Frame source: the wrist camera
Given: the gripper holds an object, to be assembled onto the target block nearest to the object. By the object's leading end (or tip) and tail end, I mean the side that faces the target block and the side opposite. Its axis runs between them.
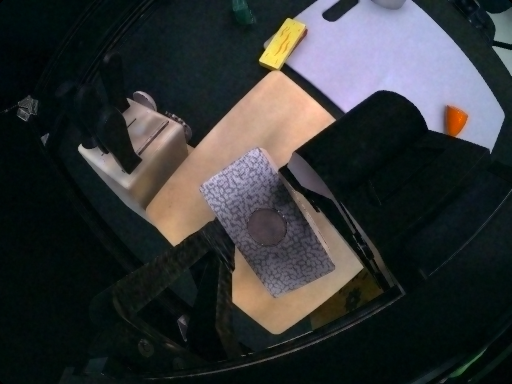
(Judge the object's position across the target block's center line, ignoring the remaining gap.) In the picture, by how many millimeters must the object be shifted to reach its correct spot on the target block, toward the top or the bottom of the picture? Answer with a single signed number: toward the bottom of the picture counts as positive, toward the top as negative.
+2.6 mm
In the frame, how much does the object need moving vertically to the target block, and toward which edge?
2.6 mm, toward the bottom edge
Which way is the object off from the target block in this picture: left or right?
left
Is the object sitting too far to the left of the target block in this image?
Yes
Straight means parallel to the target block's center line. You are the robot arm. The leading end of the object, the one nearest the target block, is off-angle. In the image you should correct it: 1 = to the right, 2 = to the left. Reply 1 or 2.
2
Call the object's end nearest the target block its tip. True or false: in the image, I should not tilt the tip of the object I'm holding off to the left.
False
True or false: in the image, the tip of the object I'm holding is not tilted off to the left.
True
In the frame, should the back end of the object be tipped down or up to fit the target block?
up
